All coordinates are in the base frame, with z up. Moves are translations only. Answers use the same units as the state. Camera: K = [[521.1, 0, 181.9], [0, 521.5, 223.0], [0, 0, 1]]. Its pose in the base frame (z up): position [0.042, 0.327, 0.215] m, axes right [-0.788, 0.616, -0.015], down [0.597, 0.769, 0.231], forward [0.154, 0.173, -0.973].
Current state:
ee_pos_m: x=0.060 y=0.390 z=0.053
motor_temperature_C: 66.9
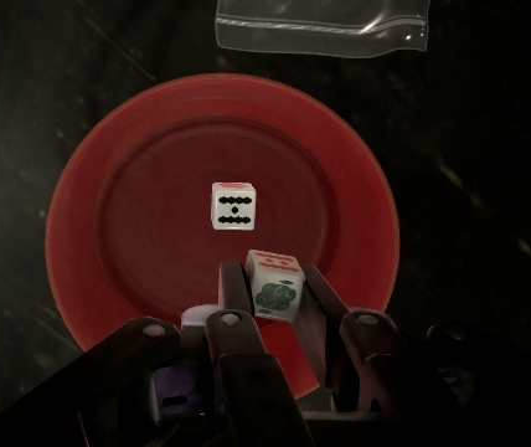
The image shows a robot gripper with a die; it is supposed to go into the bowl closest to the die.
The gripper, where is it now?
x=0.060 y=0.390 z=0.053
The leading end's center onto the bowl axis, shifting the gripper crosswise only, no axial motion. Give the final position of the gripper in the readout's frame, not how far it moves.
x=0.069 y=0.377 z=0.053
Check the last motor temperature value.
66.9 C
